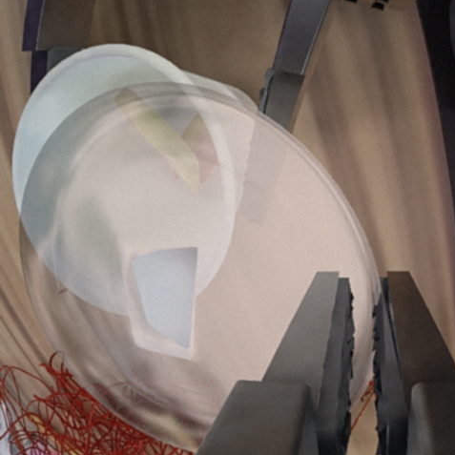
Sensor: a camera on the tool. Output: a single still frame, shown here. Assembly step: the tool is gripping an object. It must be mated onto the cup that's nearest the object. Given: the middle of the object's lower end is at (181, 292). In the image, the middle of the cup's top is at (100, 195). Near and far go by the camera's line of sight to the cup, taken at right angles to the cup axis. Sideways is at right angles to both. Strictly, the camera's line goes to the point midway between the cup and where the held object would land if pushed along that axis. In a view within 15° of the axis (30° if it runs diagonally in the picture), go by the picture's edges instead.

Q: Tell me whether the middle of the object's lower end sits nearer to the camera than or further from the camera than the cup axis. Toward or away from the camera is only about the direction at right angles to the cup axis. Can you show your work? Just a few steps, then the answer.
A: Leading end at (181, 292), cup at (100, 195)
Gap along the axis ≈ 5.3 mm
Pushed straight on, it lands at (189, 281)
Its miss has a component of 15.8 px nearer to the camera
Scale that way ≈ 3.22 px/mm
Offset = 15.8 / 3.22 = 4.9 mm
So: Nearer

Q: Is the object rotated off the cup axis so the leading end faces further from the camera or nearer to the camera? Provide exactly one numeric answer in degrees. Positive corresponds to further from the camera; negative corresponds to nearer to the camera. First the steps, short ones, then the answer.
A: Leading end at (181, 292)
10 mm back along its center line: (162, 313)
If it were straight, that would be at (165, 317)
The difference has a component of 0.5 px further from the camera
At about 3.36 px/mm, that's 0.5 / 3.36 = 0.1 mm
Its rear end leans asin(0.1 / 10) = 1° that way, so its leading end points nearer to the camera
So: -1
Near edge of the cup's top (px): (203, 96)
